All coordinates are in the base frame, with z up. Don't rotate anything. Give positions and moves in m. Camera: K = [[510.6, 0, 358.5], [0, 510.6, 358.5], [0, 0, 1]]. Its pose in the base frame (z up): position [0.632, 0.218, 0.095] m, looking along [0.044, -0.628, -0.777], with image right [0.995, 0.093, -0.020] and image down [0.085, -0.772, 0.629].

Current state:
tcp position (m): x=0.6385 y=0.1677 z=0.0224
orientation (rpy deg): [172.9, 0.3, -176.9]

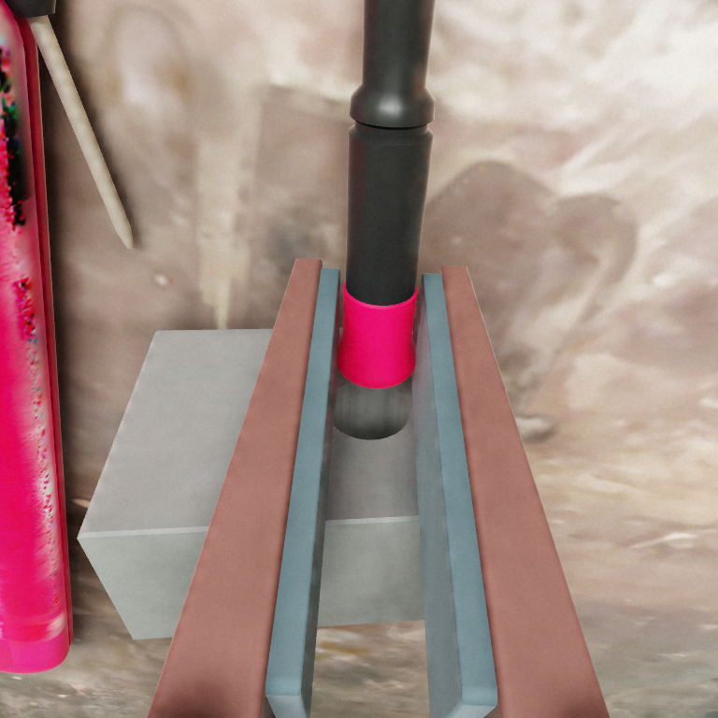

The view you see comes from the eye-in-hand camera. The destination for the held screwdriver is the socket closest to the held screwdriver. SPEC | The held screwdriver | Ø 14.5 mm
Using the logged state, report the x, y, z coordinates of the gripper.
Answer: x=0.6385 y=0.1677 z=0.0224
